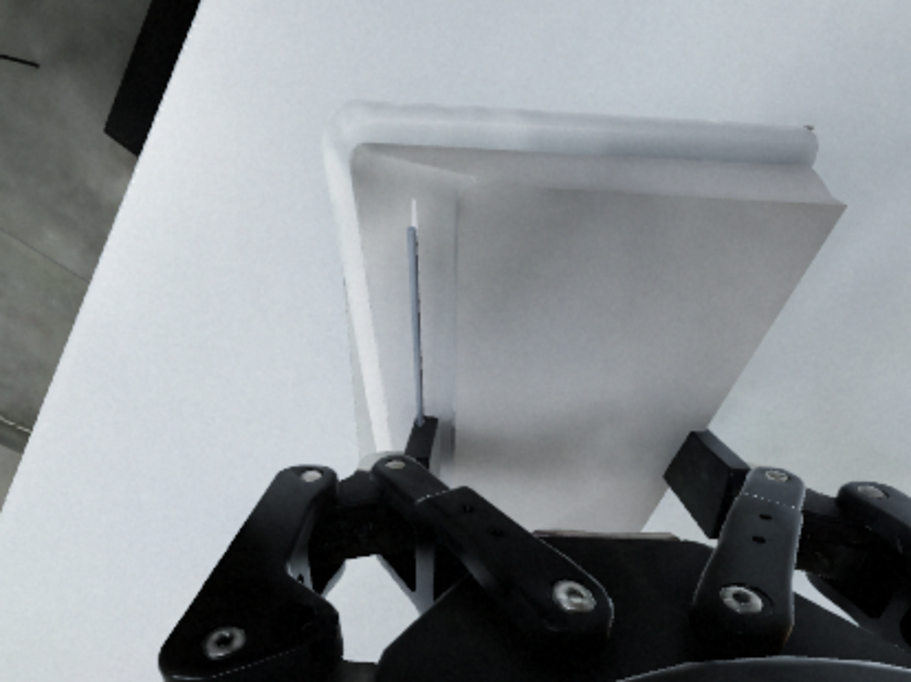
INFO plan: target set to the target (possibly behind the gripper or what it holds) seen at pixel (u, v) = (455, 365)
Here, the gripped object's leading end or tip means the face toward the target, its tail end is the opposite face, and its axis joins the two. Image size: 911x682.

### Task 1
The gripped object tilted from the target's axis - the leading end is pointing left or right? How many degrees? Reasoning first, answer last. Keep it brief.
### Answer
Leading end at (519, 407)
20 mm back along its center line: (523, 454)
If it were straight, that would be at (527, 434)
The difference has a component of 6.0 px left
At about 3.25 px/mm, that's 6.0 / 3.25 = 1.8 mm
Its tail end leans asin(1.8 / 20) = 5° that way, so its leading end points right
So: 5° right

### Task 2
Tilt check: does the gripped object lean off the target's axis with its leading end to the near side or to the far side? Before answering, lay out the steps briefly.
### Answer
If it were straight, the gripped object would be seen about 25° from end-on
It's seen about 48° from end-on
Its tail end leans 48 - 25 = 23° to the far side, so its leading end points to the near side
So: Near side

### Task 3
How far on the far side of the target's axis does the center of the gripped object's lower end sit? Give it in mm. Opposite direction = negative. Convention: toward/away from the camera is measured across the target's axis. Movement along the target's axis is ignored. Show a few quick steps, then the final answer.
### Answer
Leading end at (519, 407), target at (455, 365)
Gap along the axis ≈ 56.6 mm
Pushed straight on, it lands at (503, 353)
Its miss has a component of 3.9 px to the near side
Scale that way ≈ 2.19 px/mm
Offset = 3.9 / 2.19 = 1.8 mm
So: -1.8

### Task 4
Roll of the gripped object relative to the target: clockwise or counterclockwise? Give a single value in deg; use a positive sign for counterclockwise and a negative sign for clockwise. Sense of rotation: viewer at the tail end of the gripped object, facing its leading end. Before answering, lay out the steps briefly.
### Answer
Across its leading end, its midline runs from (369, 404) to (667, 409)
Matched to the target, that would run from (369, 404) to (666, 410)
So it's rolled about 0°
So: 0

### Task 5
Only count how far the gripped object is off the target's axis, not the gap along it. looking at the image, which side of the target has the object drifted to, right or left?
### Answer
right

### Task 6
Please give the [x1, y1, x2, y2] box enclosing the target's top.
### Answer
[328, 126, 587, 525]

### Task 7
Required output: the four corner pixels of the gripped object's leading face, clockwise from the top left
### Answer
(313, 97), (819, 113), (603, 533), (392, 531)

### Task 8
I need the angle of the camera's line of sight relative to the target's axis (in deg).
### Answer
20

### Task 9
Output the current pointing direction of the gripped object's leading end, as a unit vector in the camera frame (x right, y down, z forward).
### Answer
[0.00, -0.80, 0.60]

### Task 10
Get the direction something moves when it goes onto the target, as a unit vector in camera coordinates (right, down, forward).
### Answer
[-0.03, -0.49, 0.87]
